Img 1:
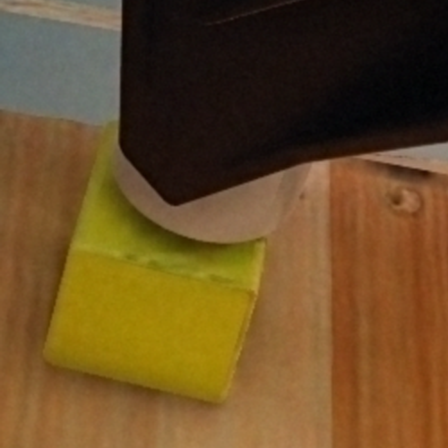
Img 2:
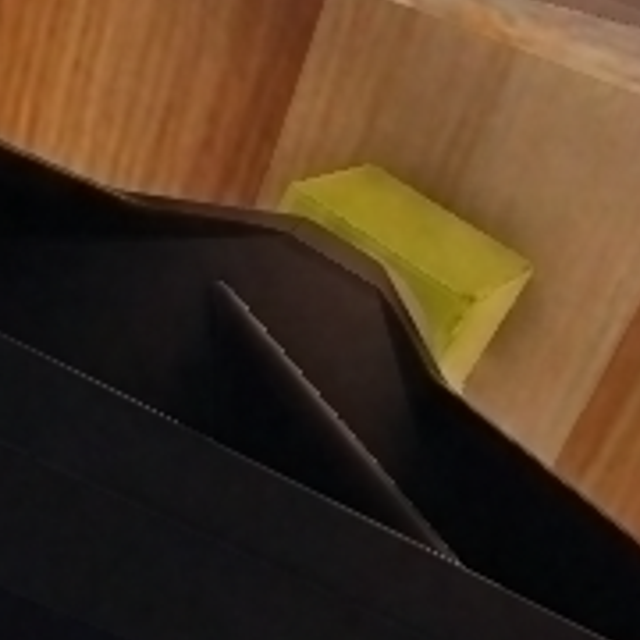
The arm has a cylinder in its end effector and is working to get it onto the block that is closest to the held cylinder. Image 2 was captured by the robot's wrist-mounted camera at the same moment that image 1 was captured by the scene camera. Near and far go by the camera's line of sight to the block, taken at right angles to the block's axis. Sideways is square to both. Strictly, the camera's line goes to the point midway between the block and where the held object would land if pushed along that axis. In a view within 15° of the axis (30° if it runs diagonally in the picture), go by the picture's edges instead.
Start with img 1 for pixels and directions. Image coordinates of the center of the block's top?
(182, 200)

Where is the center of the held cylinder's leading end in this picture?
(205, 176)

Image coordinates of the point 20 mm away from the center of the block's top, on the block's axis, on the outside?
(209, 108)

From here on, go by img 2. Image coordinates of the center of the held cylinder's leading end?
(324, 351)

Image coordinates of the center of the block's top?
(326, 334)

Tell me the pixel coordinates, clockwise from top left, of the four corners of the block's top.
(285, 183), (471, 297), (366, 480), (202, 367)

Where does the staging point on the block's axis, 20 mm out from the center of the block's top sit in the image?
(255, 373)

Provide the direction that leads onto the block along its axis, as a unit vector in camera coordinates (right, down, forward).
[0.47, -0.26, 0.84]

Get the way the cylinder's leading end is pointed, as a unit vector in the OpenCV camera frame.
[0.45, -0.27, 0.85]

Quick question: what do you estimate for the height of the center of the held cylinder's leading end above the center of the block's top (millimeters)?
6 mm

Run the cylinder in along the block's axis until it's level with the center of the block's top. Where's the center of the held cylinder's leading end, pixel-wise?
(343, 341)

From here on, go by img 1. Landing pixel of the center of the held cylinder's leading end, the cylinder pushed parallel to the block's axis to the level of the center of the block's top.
(197, 201)

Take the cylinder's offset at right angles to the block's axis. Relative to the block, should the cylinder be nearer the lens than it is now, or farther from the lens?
Nearer

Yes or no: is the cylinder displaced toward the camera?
No

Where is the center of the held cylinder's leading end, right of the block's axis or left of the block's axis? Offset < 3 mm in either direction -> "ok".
ok

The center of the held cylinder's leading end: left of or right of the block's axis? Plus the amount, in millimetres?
right, 2 mm

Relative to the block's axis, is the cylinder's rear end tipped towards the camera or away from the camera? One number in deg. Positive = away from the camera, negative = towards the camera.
0.4
